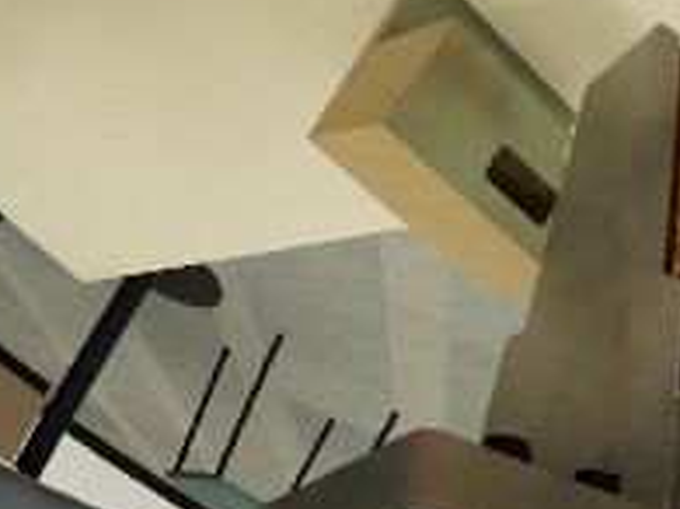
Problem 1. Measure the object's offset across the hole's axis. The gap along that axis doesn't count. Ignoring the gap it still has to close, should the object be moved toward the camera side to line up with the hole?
Yes
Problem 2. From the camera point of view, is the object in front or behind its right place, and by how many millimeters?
Behind, 3.7 mm
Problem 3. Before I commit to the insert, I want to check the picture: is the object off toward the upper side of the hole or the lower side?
It's off toward the upper side in the picture.
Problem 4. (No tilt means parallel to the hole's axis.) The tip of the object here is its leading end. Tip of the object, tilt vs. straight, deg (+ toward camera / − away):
-9°
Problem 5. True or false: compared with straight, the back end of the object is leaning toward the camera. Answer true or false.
true
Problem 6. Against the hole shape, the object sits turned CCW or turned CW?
CCW
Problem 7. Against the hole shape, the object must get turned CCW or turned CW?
CW
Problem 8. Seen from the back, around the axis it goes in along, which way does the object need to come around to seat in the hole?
Clockwise
